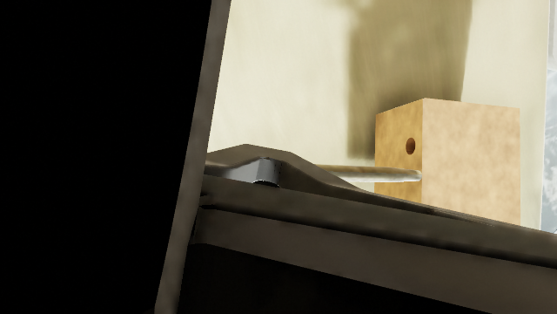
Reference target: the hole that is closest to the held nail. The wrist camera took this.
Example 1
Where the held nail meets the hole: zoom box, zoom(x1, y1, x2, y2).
zoom(350, 110, 500, 260)
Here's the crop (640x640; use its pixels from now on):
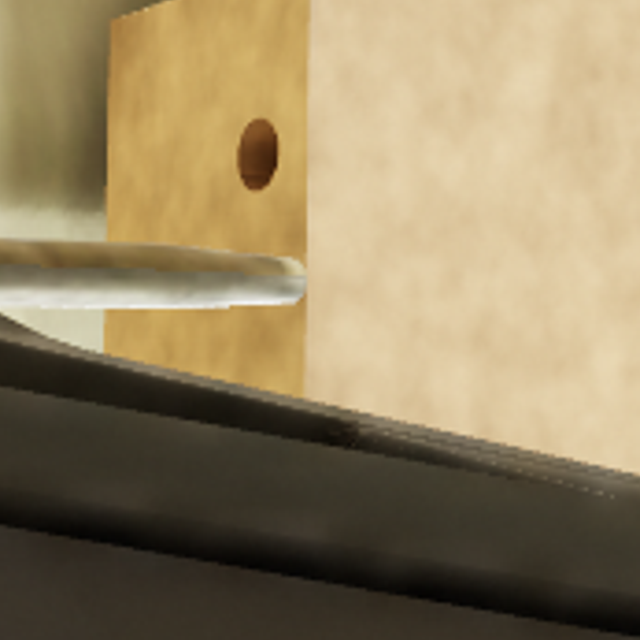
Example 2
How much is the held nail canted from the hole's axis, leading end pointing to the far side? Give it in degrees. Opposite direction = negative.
10
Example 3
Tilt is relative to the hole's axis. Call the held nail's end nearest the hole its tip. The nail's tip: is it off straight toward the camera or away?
Away, by 10°.
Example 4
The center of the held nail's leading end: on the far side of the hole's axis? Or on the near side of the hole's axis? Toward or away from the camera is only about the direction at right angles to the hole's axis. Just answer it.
Near side
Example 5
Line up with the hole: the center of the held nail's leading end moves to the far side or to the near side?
Far side
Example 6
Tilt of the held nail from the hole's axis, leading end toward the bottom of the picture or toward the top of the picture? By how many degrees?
Up, 1°
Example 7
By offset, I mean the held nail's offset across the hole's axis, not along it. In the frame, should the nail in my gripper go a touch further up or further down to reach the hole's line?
up
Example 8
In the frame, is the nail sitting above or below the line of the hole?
Below
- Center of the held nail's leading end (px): (291, 280)
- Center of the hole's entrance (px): (257, 154)
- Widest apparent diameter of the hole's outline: 75 px
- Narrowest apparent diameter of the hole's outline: 41 px
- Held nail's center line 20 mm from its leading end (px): (70, 273)
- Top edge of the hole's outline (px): (260, 117)
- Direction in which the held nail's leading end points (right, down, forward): [0.90, 0.04, 0.42]
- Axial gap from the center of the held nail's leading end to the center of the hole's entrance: 1 mm
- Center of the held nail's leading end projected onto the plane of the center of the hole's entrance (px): (300, 280)
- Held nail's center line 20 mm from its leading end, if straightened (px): (43, 266)
